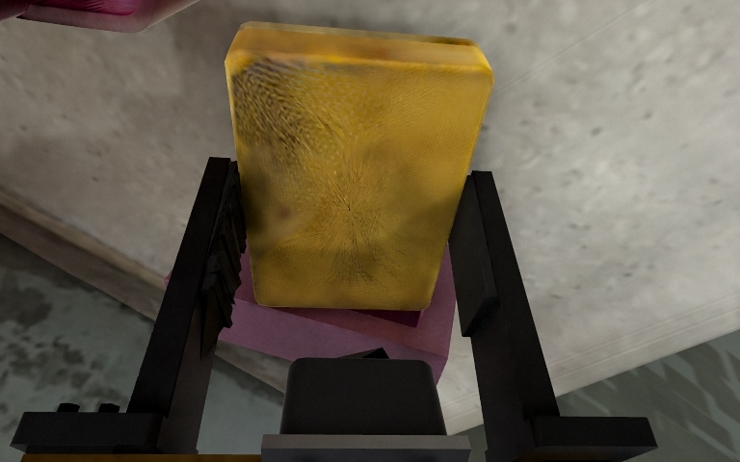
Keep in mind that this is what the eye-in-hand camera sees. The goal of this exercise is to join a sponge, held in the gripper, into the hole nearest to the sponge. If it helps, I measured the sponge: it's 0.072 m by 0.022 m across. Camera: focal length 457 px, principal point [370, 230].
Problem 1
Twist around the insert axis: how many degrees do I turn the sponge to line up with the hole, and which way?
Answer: 16°, clockwise
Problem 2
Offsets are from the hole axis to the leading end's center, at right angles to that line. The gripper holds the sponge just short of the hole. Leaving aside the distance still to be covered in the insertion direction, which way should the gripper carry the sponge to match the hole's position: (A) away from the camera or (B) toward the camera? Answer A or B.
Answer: A
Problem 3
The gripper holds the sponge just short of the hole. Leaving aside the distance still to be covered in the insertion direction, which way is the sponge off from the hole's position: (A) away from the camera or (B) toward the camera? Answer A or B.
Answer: B
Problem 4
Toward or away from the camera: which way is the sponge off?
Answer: Toward the camera
